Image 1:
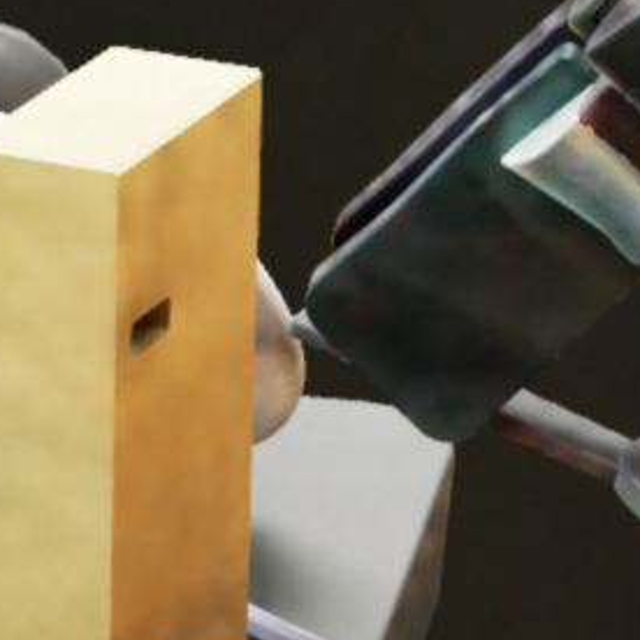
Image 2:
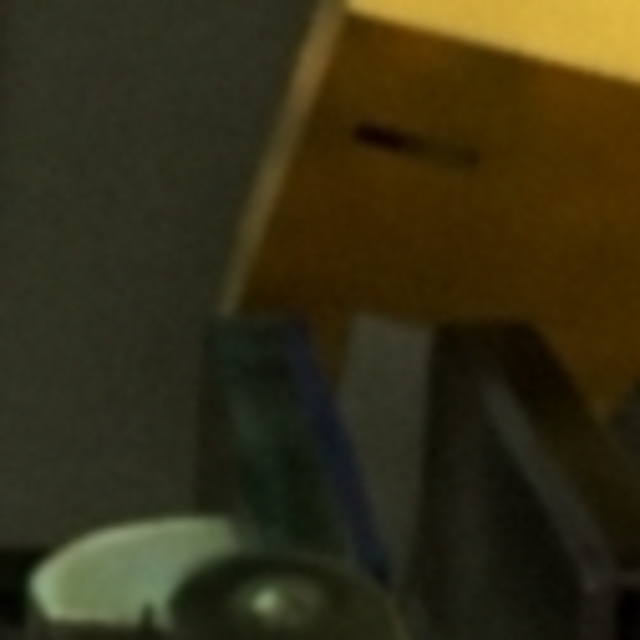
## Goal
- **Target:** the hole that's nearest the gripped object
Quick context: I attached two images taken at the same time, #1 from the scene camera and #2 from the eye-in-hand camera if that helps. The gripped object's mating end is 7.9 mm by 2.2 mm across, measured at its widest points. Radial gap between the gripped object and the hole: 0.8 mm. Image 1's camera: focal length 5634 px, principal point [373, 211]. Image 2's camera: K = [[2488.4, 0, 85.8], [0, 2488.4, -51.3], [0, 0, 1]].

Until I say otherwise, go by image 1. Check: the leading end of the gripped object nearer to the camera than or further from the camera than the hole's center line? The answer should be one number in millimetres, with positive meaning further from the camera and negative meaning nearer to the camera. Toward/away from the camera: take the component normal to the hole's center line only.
0
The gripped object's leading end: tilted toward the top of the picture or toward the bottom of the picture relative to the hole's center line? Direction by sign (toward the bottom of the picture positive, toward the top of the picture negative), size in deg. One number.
-14.6
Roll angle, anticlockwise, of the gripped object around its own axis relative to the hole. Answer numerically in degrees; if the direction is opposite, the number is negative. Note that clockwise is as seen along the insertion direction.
-2.2
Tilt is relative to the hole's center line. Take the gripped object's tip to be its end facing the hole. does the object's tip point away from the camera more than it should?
no
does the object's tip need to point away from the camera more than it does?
yes
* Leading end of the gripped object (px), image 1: [302, 313]
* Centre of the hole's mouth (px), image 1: [150, 327]
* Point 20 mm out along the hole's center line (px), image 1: [338, 361]
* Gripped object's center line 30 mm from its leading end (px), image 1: [578, 442]
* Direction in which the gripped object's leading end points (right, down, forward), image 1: [-0.89, -0.40, 0.22]
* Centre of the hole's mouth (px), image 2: [415, 146]
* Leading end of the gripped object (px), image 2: [404, 322]
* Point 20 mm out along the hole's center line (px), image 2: [368, 393]
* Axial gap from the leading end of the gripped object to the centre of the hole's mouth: 16 mm
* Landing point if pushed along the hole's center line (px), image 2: [439, 129]
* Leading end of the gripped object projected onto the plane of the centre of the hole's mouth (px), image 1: [156, 288]
